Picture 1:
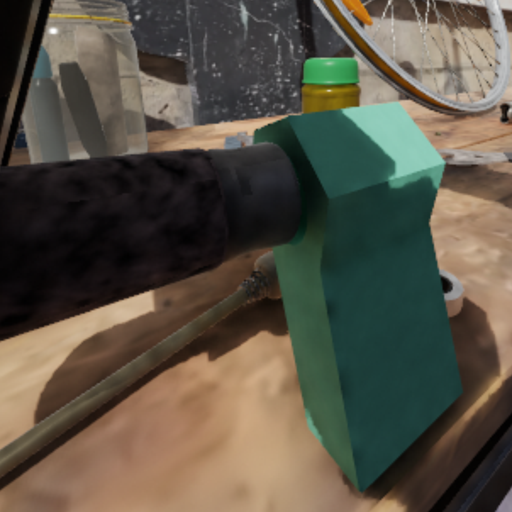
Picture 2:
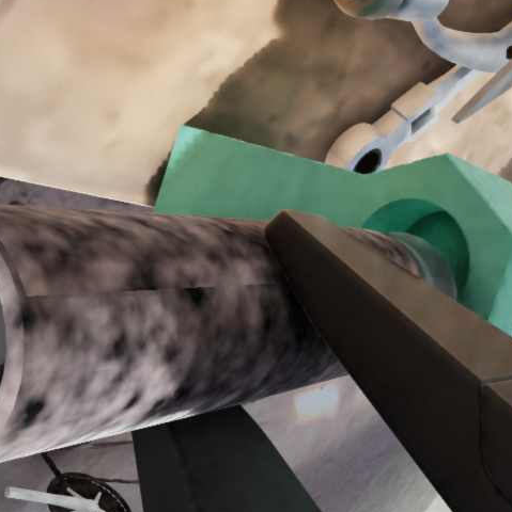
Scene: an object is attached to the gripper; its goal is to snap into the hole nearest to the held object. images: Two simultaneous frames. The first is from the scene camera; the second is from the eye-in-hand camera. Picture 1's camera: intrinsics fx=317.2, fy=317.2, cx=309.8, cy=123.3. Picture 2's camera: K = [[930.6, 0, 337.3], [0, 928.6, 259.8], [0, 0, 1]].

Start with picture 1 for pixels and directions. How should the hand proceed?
Swing the object's back end 2° toward the bottom of the picture and 4° away from the viewer, pivoting on its leading end. Move the object 1 mm toward the bottom of the picture and 6 mm away from the viewer. Then slide it straight in.
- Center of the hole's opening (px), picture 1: (281, 196)
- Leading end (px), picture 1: (276, 191)
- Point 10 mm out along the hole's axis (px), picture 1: (243, 206)
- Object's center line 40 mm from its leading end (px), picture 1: (49, 241)
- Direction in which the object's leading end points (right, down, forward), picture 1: [0.81, -0.07, 0.58]
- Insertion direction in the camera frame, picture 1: [0.84, -0.12, 0.53]
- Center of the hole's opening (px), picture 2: (408, 262)
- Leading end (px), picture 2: (399, 294)
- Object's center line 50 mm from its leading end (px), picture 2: (245, 306)
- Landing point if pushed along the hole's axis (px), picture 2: (407, 295)
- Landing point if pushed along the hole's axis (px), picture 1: (290, 187)
